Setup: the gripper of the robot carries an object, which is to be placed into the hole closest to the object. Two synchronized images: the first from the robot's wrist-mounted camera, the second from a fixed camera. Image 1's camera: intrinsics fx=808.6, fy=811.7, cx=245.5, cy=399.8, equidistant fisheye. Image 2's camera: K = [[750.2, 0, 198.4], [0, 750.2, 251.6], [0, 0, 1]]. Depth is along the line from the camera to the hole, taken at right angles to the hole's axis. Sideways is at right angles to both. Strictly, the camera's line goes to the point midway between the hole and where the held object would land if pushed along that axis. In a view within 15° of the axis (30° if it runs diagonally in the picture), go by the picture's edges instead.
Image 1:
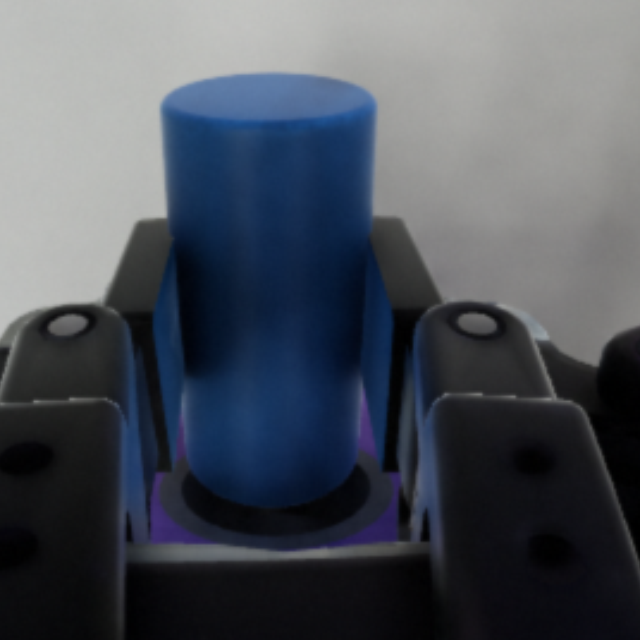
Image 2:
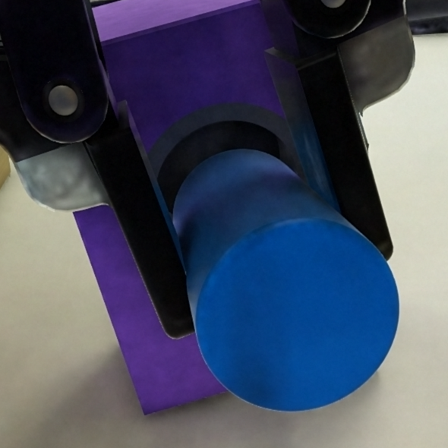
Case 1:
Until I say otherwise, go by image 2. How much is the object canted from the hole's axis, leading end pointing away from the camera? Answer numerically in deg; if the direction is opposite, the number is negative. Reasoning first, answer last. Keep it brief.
If it were straight, the object would be seen about 28° from end-on
It's seen about 16° from end-on
Its rear end leans 28 - 16 = 12° closer to the camera, so its leading end points farther from the camera
Answer: 12
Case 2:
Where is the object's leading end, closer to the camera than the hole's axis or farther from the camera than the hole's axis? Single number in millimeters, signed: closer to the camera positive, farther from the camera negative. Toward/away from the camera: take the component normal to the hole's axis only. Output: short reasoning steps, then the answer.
Image 2: leading end at (239, 215), hole at (227, 190)
Image 1: leading end at (272, 451), hole at (276, 484)
Let g be the gap along the axis, d the offset away from image 2's camera, and s the offset to the right in image 2
s ≈ 0.0 mm
In image 2 it looks 6.0 mm out along the axis: 0.44 g + 0.9 d = 6.0
In image 1 it looks 5.5 mm out along the axis: 0.87 g + 0.49 d - 0.06 s = 5.5
Solving: g = 3.5 mm, d = 4.9 mm
Answer: -4.9
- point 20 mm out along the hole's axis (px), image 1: (274, 371)
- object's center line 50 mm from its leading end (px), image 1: (269, 166)
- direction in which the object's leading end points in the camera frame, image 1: [0.02, 0.81, 0.58]
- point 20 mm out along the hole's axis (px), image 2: (247, 231)
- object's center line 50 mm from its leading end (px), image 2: (285, 294)
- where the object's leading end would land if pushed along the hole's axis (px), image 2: (236, 208)
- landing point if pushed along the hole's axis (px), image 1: (272, 470)
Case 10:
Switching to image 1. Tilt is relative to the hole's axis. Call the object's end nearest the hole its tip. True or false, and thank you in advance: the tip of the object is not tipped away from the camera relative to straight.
False
